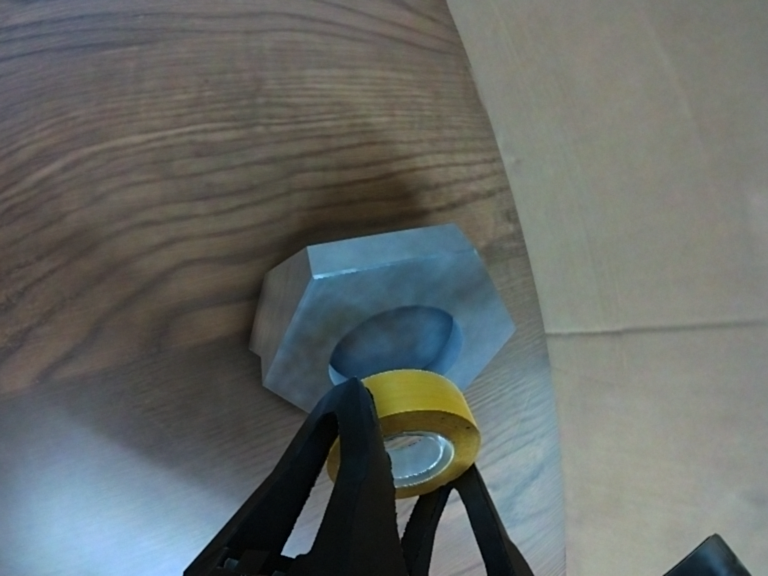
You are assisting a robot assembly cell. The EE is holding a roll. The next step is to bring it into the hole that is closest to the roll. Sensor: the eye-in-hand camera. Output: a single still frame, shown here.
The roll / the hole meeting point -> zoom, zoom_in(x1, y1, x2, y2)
zoom_in(210, 240, 500, 530)
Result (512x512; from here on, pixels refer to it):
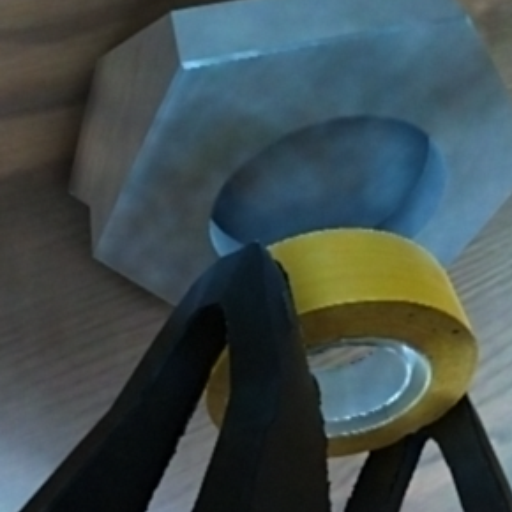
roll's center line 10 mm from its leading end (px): [336, 357]
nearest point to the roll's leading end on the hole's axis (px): [370, 309]
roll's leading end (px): [327, 321]
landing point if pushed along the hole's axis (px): [293, 220]
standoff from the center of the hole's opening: 30 mm
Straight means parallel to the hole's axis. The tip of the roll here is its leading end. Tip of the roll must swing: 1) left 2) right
1
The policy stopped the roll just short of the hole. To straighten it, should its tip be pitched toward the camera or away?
Its tip should be pitched toward the camera.
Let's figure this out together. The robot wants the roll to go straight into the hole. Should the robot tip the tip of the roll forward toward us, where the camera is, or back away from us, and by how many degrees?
Forward toward us, 10 degrees.
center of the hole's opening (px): [332, 210]
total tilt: 10°
